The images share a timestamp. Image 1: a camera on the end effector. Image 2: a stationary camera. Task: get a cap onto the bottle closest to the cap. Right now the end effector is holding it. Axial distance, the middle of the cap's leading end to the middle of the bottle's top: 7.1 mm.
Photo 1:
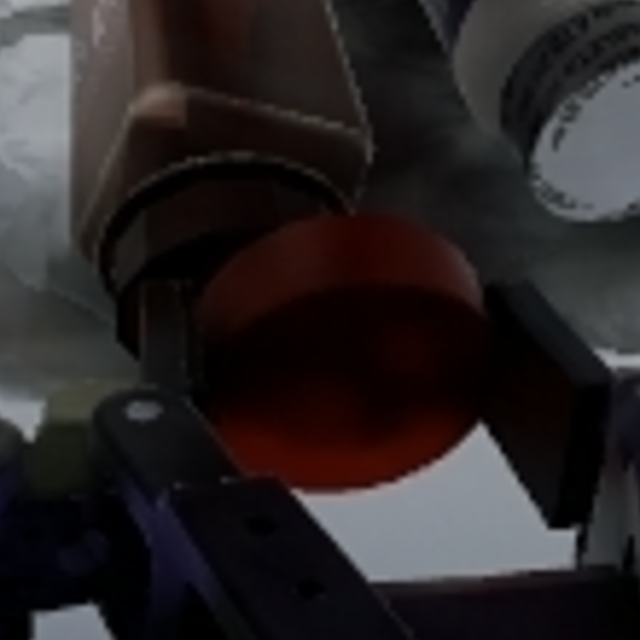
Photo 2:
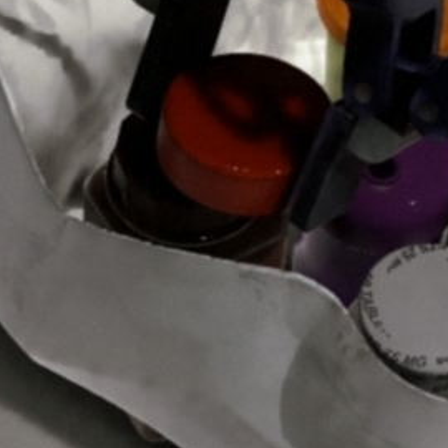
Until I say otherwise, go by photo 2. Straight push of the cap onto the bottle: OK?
Not yet. Tilt the cap's back end 3 deg left and 9 deg closer to the camera, pivoting on its leading end. Move the cap 13.8 mm left and 5.1 mm farther from the camera. Then guide it straight on.
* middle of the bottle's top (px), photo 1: (236, 315)
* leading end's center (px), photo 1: (337, 330)
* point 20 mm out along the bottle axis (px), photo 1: (251, 422)
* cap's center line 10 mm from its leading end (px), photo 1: (347, 376)
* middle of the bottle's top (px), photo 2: (189, 147)
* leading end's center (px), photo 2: (243, 151)
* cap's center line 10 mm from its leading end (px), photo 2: (248, 123)
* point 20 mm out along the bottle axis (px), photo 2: (192, 99)
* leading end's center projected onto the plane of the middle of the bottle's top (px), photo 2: (242, 167)
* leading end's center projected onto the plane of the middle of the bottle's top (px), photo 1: (329, 294)
